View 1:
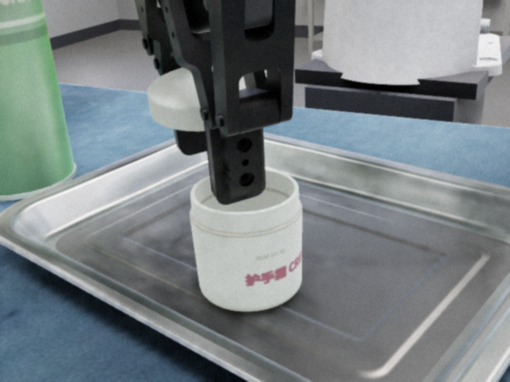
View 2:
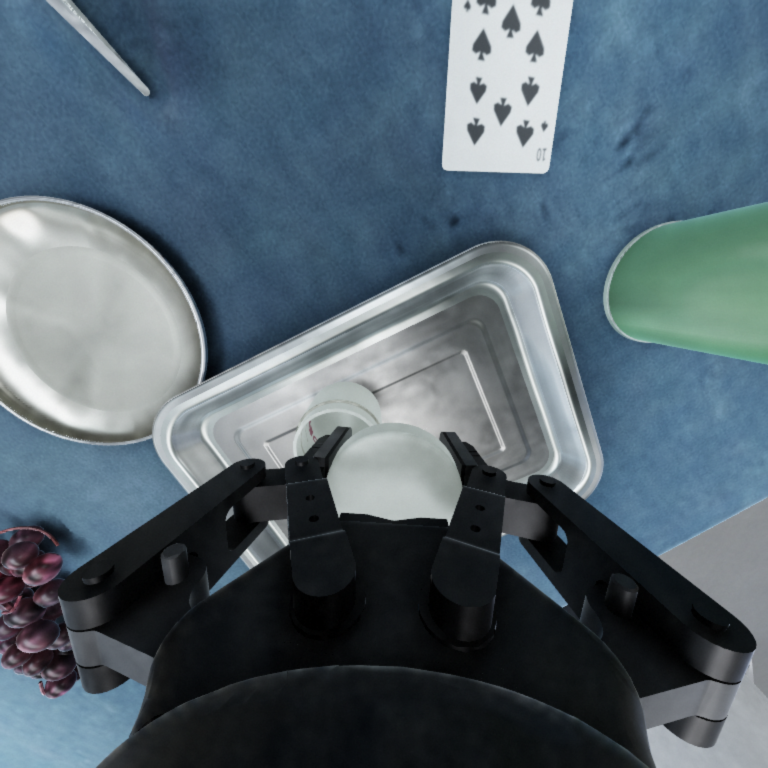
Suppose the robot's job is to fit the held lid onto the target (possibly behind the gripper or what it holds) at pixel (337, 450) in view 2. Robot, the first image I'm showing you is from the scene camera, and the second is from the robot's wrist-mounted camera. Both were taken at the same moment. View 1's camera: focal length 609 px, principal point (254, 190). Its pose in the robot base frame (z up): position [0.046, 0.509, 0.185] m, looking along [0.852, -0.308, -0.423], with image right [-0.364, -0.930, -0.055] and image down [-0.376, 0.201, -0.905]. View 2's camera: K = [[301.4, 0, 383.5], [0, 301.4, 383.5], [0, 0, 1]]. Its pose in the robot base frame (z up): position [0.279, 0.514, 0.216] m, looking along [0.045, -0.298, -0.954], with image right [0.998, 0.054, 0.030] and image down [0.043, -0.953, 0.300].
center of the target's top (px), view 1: (244, 189)
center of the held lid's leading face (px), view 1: (212, 105)
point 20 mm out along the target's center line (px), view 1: (241, 144)
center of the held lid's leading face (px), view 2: (393, 482)
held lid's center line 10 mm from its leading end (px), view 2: (393, 496)
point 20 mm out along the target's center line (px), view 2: (332, 472)
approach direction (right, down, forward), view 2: [-0.03, -0.30, 0.95]
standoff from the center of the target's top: 29.8 mm
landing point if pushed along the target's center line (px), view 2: (390, 446)
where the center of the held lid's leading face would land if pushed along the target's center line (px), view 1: (218, 168)

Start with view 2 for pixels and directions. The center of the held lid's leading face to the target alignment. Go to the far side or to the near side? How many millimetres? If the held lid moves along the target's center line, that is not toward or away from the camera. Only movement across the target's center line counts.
3.5 mm to the far side

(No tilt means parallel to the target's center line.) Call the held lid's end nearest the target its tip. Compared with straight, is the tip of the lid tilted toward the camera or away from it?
The tip is tilted 4° away from the camera.

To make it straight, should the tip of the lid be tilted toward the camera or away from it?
The tip should be tilted 4° toward the camera.

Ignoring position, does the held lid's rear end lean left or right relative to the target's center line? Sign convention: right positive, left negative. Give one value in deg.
-5

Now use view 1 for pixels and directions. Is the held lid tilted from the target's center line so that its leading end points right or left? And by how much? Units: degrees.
2 deg right

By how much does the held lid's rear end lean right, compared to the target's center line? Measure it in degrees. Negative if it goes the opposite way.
-2
